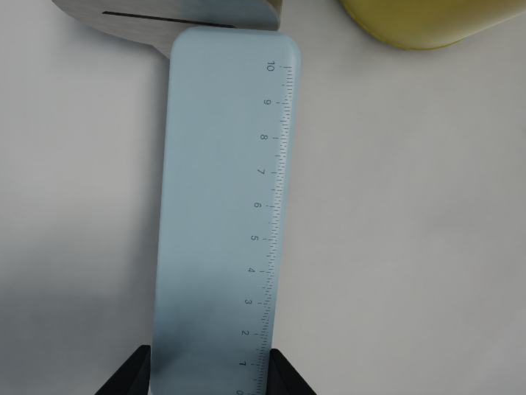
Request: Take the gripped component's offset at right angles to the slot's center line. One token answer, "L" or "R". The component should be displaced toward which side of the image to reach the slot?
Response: L

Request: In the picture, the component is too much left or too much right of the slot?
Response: Too much right

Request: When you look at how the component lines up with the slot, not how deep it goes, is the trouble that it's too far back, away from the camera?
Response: No

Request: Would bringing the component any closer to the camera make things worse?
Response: Yes

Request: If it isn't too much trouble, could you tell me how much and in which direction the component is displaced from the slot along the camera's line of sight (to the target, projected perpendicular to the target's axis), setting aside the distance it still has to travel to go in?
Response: 3.8 mm toward the camera
